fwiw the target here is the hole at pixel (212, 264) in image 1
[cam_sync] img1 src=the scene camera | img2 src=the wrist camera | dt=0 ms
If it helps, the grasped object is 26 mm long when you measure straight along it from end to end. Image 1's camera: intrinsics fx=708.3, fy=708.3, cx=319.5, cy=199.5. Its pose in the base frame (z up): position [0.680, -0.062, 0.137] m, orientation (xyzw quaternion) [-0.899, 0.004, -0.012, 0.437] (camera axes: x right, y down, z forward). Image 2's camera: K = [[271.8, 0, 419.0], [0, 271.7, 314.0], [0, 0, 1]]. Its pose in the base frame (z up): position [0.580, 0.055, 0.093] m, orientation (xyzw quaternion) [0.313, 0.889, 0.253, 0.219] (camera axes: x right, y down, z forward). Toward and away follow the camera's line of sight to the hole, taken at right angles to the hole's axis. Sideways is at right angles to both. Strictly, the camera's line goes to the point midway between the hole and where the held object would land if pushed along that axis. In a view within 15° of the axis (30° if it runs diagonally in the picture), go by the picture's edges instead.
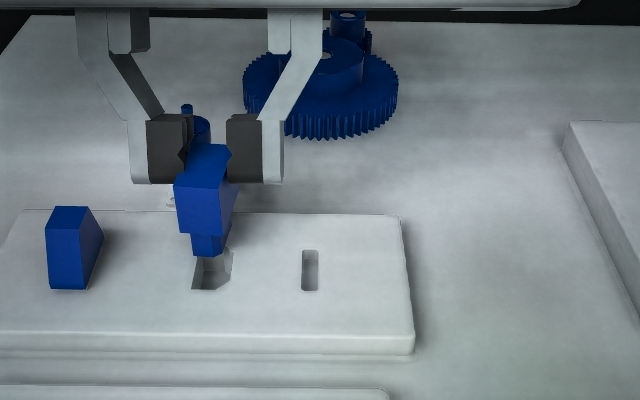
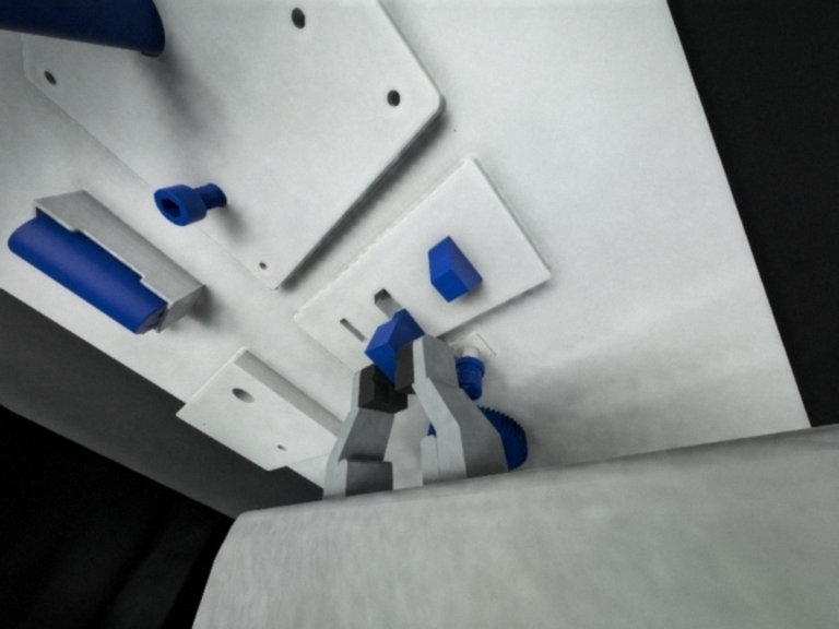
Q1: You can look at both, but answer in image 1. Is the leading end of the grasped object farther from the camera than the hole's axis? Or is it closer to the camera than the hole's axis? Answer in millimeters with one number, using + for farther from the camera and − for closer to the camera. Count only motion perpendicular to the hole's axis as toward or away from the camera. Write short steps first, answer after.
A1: Image 1: leading end at [213, 238], hole at [212, 264]
Image 2: leading end at [408, 324], hole at [391, 308]
Let g be the gap along the axis, d the offset away from image 1's camera, and s the offset to the right in image 1
s ≈ 1.1 mm
In image 1 it looks 7.8 mm out along the axis: 0.73 g + 0.68 d = 7.8
In image 2 it looks 10.5 mm across the axis (right is positive): 0.98 d - 0.19 s = 10.5
Solving: g = 0.5 mm, d = 10.9 mm
Answer: 10.9
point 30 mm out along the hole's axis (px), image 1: [203, 179]
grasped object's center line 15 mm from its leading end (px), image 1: [209, 197]
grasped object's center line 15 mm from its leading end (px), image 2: [400, 346]
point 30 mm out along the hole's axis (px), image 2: [366, 355]
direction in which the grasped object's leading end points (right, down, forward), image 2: [0.21, -0.59, 0.78]
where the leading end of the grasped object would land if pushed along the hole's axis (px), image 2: [409, 323]
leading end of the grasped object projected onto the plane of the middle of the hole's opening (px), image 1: [213, 239]
